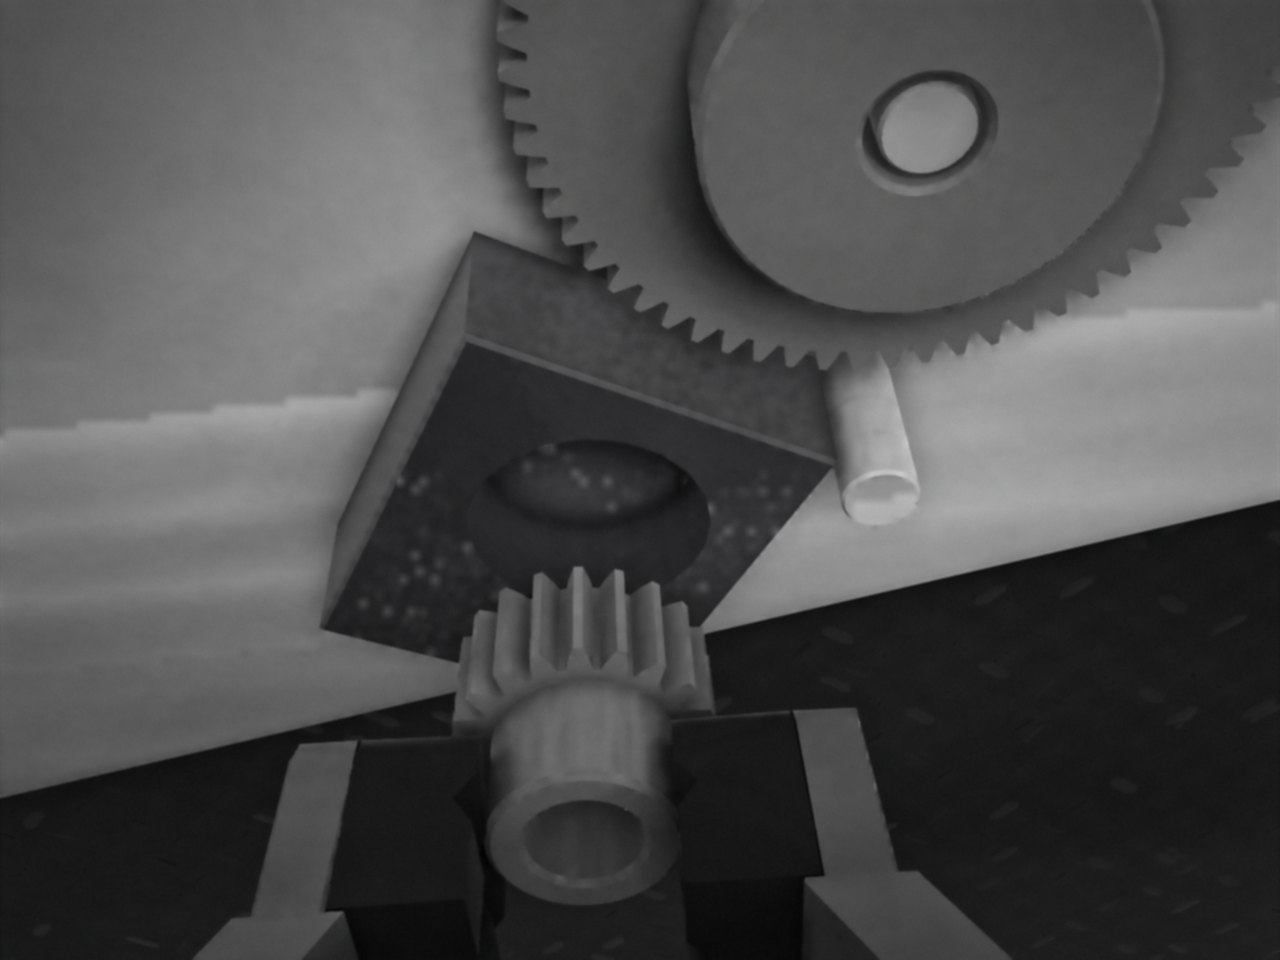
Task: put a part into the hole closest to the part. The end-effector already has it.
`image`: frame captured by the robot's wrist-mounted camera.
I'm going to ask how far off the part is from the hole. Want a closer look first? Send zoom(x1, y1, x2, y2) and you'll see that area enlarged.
zoom(190, 270, 880, 960)
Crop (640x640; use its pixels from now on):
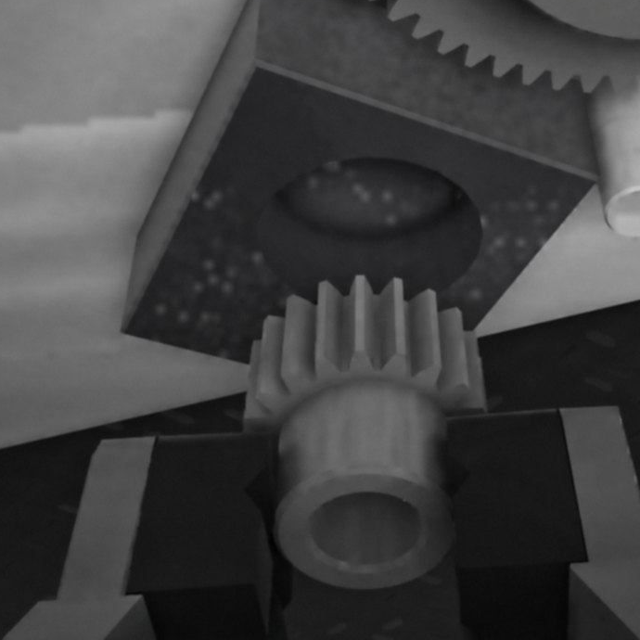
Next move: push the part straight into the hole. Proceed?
Not yet. Tilt the part's tail end 11° away from the camera, pivoting on its leading end. Then push it straight in.
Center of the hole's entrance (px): (370, 238)
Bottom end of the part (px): (366, 365)
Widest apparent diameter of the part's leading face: 231 px
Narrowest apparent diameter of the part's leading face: 170 px
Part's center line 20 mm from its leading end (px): (366, 528)
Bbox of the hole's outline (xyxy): [257, 157, 481, 308]
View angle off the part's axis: 43°
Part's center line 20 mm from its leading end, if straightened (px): (367, 554)
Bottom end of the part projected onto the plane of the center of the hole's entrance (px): (365, 239)
